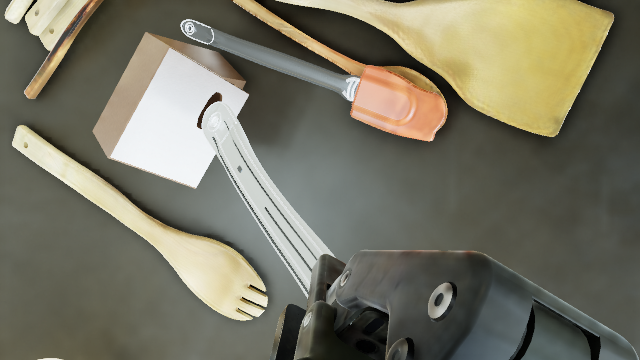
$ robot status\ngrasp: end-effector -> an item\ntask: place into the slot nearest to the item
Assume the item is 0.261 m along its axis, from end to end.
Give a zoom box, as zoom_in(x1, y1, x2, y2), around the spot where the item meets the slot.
zoom_in(160, 50, 310, 200)
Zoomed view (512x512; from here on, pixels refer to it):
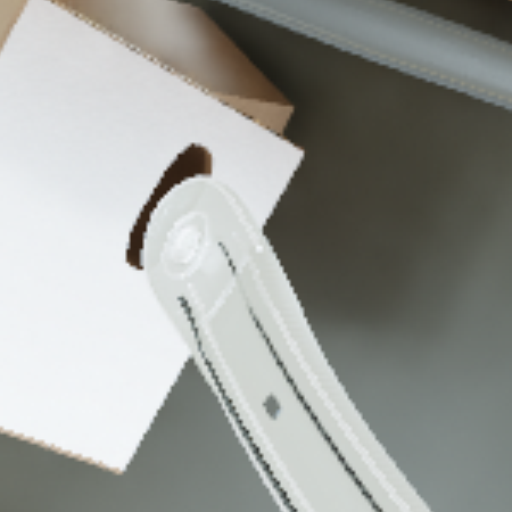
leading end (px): (168, 205)
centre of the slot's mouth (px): (168, 207)
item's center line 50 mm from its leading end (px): (269, 361)
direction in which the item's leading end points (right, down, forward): [-0.48, -0.59, 0.65]
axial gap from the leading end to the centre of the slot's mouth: 6.3 mm
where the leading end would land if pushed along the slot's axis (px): (155, 194)

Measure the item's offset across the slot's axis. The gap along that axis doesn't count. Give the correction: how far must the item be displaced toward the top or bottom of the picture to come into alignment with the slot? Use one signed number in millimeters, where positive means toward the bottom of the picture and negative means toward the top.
+2.9 mm

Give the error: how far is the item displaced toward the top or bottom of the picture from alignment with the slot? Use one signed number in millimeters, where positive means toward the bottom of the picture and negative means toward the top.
-2.9 mm

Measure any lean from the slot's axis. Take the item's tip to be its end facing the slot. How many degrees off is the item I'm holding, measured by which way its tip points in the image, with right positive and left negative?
5°

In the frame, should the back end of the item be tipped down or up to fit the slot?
up

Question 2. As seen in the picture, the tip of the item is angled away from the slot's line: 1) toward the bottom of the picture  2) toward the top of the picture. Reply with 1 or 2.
2
